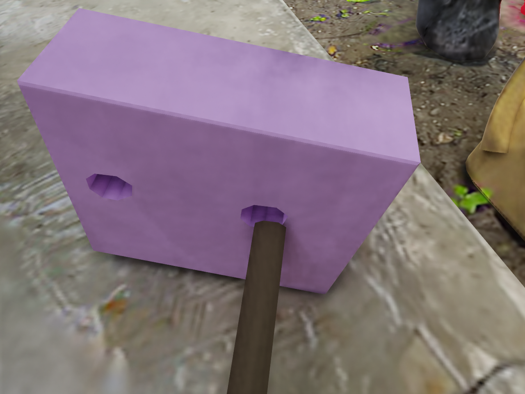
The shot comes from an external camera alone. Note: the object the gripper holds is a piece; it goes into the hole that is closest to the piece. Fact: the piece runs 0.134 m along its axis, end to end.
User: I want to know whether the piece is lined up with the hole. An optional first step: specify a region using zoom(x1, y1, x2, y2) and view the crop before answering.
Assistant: zoom(180, 150, 350, 320)
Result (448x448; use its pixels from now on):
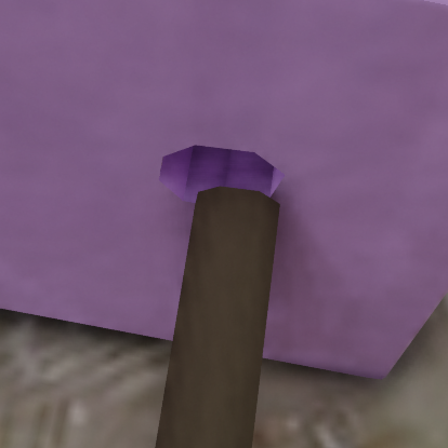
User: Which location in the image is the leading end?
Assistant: [236, 204]
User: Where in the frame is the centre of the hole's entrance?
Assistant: [220, 178]
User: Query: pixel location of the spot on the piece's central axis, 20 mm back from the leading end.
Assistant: [218, 339]
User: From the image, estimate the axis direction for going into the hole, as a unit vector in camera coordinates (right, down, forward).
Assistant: [0.14, -0.79, 0.60]
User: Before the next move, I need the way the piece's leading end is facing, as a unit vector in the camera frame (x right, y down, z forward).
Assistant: [0.13, -0.83, 0.55]
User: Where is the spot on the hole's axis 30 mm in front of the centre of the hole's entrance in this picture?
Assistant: [187, 379]
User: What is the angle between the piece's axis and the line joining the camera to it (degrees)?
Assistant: 61
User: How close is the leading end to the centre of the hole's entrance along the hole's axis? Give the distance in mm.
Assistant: 2.7 mm
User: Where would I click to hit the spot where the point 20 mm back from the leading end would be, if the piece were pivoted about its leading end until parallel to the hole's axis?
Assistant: [217, 335]
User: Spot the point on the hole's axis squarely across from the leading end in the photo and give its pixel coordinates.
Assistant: [217, 194]
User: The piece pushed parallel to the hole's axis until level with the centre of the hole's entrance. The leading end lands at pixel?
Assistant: [239, 188]
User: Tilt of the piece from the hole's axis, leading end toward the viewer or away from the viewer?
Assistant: toward
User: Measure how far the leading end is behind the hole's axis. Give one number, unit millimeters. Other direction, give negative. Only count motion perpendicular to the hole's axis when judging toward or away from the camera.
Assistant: +1.9
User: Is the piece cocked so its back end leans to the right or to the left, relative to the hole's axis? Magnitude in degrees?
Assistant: 0°
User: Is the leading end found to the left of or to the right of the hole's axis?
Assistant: right
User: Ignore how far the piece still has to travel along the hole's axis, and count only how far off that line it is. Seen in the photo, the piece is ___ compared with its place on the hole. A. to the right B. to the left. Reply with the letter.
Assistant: A
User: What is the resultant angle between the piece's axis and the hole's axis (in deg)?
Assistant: 4
